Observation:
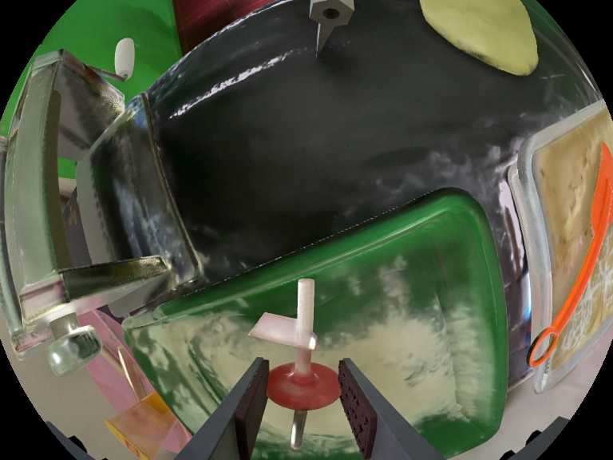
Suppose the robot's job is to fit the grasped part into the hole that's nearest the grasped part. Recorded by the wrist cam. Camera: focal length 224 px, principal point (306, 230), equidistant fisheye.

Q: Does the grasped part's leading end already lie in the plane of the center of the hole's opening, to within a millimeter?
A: no
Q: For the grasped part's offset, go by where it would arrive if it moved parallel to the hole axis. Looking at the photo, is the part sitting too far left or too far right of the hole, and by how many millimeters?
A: Too far left, 6 mm
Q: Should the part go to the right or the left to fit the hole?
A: It should go to the right.
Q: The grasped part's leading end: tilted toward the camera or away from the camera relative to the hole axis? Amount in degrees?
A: 1° away
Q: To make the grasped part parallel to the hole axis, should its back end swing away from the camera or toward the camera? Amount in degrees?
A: 1° away
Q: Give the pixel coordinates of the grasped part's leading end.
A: (306, 280)
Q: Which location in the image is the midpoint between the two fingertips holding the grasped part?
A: (303, 377)
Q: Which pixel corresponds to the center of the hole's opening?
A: (331, 13)
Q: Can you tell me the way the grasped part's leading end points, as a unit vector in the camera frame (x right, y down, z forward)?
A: [0.05, -1.00, -0.09]
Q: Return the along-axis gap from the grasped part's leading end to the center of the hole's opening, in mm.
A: 127
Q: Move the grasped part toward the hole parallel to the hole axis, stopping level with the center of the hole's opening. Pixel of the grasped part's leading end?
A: (319, 13)
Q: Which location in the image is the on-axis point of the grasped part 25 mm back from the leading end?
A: (303, 334)
